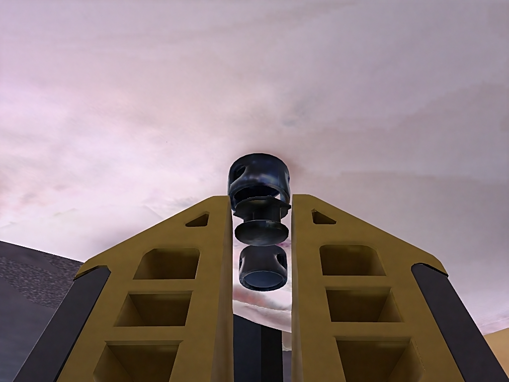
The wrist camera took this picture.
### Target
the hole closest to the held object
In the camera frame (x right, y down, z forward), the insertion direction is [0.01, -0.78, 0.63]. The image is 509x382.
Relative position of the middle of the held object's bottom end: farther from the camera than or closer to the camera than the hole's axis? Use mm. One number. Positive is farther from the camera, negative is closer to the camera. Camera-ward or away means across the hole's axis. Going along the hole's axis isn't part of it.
-2.3
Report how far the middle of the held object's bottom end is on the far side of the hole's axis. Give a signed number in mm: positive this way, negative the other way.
-2.3
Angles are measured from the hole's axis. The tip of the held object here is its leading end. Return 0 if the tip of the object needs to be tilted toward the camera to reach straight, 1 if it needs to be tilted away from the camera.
1
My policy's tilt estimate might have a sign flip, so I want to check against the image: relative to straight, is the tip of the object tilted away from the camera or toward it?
The tip is tilted toward the camera.
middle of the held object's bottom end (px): (261, 208)
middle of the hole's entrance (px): (258, 202)
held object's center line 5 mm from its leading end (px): (261, 226)
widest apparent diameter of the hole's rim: 52 px
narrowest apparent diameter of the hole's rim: 31 px
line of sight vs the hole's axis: 53°
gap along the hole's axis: 3.5 mm
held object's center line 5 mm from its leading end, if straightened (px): (261, 224)
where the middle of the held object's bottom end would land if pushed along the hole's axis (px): (261, 197)
